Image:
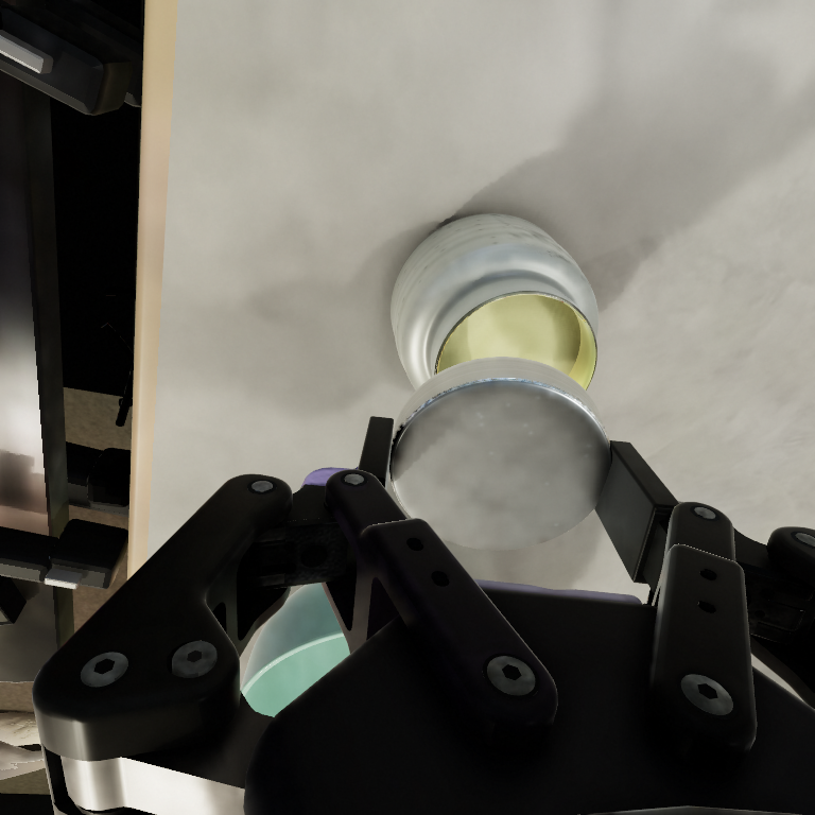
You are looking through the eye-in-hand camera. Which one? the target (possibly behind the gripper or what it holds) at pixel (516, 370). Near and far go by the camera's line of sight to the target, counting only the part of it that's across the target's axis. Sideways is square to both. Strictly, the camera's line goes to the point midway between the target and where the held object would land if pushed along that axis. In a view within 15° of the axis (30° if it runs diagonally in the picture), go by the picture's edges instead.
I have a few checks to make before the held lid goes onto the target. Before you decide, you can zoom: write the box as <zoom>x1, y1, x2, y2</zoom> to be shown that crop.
<zoom>210, 170, 670, 630</zoom>
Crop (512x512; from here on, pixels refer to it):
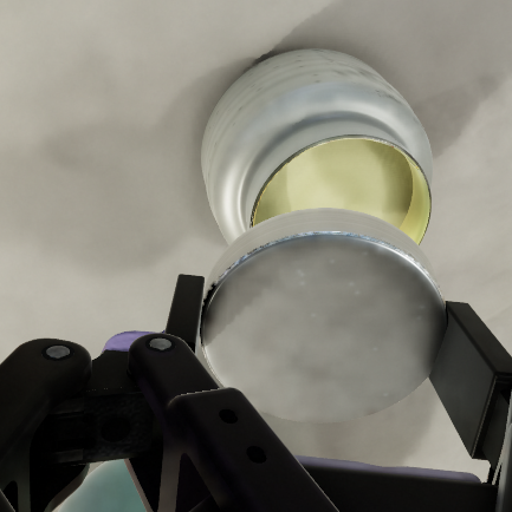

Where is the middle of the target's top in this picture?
(341, 223)

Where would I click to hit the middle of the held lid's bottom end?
(318, 309)

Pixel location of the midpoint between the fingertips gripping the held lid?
(319, 313)

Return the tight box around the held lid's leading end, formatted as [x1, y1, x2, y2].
[203, 207, 439, 393]

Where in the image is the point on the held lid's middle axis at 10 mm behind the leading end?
(321, 332)

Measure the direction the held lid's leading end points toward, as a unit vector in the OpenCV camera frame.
[0.07, -0.55, 0.83]

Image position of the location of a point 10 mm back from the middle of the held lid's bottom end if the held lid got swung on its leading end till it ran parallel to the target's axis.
(327, 332)

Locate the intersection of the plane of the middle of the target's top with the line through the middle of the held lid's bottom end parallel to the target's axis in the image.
(293, 244)

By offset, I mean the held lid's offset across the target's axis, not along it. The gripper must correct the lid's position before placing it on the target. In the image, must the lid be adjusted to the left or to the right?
To the right

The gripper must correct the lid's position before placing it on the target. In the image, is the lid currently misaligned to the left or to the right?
To the left

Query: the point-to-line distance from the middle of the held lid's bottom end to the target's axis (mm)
16.7 mm
